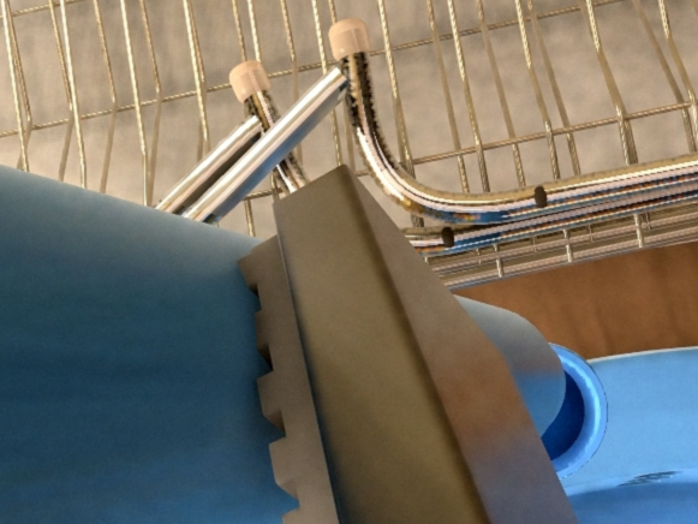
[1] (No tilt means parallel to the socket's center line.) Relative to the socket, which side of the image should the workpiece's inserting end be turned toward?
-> Left

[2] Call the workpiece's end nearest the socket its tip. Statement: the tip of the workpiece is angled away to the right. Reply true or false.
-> true

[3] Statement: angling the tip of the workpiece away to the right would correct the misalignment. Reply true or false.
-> false

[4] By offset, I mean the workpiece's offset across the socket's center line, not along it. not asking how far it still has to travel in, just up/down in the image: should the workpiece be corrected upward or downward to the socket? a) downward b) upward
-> a

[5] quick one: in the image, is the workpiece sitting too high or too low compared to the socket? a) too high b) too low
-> a

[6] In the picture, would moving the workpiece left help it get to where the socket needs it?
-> No

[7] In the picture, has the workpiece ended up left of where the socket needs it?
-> Yes

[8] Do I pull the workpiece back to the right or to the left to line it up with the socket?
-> right
